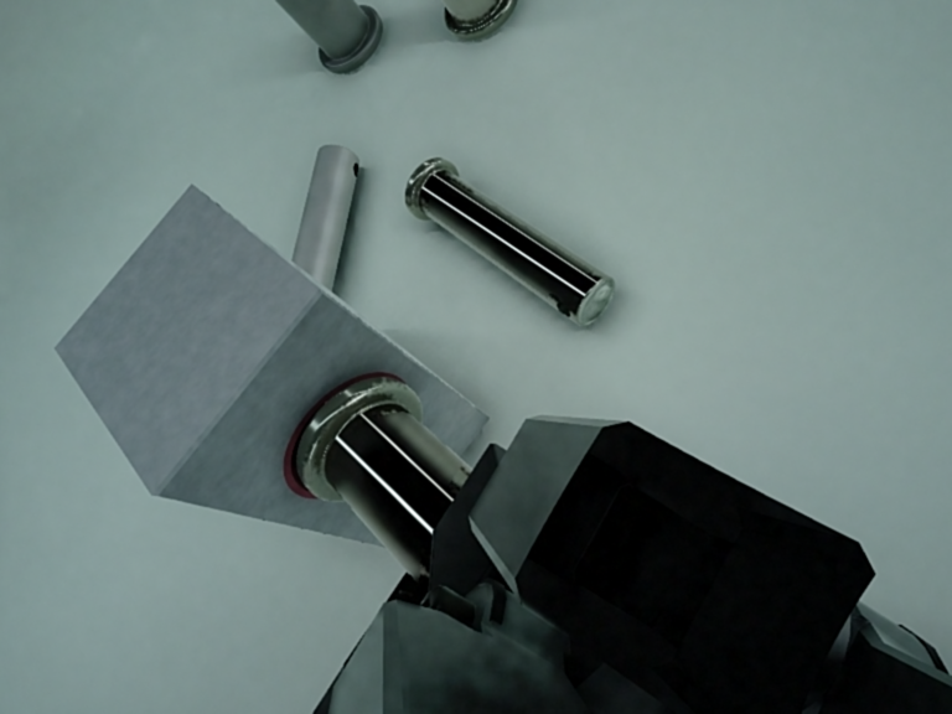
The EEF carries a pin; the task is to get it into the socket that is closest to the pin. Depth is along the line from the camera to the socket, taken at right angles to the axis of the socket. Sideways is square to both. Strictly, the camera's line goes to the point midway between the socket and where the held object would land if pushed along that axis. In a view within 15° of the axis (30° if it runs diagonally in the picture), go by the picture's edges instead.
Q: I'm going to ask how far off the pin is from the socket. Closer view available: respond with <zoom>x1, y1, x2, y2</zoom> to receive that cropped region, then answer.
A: <zoom>210, 310, 510, 610</zoom>
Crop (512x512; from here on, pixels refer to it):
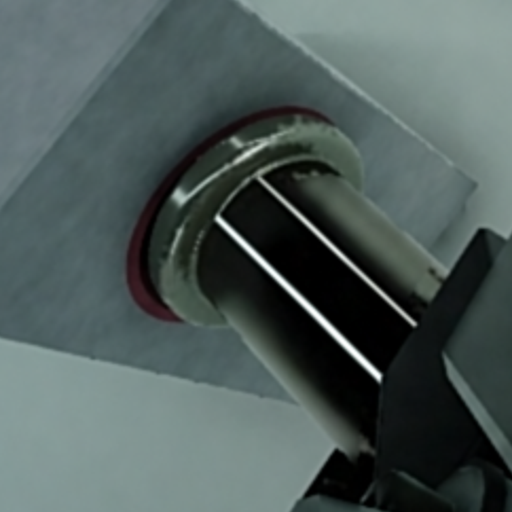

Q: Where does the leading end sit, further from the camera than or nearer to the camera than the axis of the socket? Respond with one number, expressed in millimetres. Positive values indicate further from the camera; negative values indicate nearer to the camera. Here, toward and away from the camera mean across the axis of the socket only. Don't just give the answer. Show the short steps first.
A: Leading end at (251, 212), socket at (243, 217)
Gap along the axis ≈ 3.3 mm
Pushed straight in, it lands at (235, 195)
Its miss has a component of 20.9 px nearer to the camera
Scale that way ≈ 5.14 px/mm
Offset = 20.9 / 5.14 = 4.1 mm
Answer: -4.1

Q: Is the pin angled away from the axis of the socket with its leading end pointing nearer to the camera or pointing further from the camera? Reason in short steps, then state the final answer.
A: If it were straight, the pin would be seen about 54° from end-on
It's seen about 51° from end-on
Its rear end leans 54 - 51 = 3° nearer to the camera, so its leading end points further from the camera
Answer: Further

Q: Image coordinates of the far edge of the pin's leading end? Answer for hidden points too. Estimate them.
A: (300, 260)

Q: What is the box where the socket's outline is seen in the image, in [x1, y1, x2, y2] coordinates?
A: [138, 118, 334, 311]

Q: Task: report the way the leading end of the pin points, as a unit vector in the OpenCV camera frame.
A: [-0.66, -0.49, 0.58]

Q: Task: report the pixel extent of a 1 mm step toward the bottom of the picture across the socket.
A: 8.8

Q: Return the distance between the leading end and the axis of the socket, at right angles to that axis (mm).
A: 4.2
